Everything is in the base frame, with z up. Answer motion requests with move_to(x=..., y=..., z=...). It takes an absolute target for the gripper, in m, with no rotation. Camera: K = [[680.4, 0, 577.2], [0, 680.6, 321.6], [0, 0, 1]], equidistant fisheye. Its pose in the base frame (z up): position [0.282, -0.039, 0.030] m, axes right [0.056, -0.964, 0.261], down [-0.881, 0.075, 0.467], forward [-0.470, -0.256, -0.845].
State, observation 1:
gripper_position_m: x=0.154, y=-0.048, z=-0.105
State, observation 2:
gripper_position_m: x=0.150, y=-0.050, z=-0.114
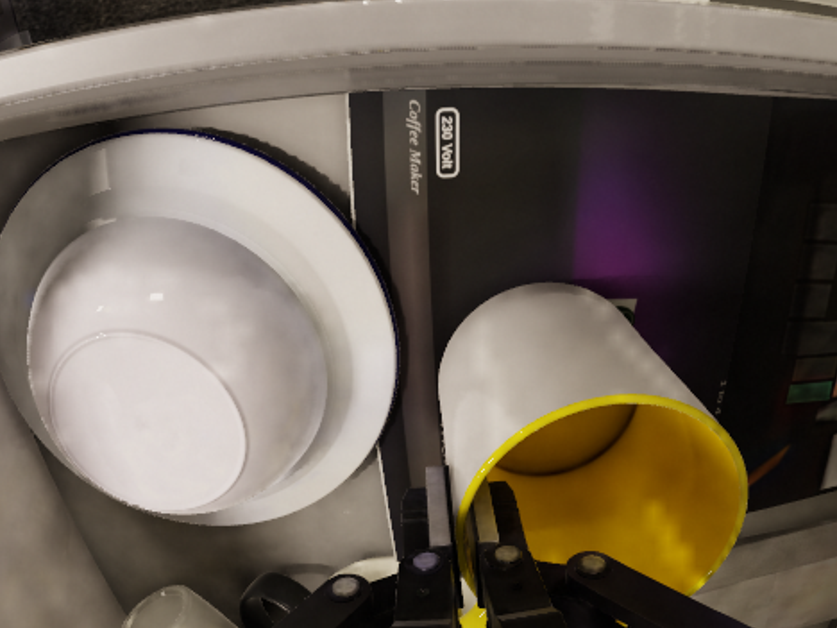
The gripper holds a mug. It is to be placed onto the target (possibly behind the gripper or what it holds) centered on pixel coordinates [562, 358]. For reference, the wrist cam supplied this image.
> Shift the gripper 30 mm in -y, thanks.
move_to(x=0.150, y=-0.080, z=-0.114)

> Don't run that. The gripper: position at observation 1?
x=0.154, y=-0.048, z=-0.105

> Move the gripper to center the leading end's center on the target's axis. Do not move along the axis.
move_to(x=0.155, y=-0.059, z=-0.114)
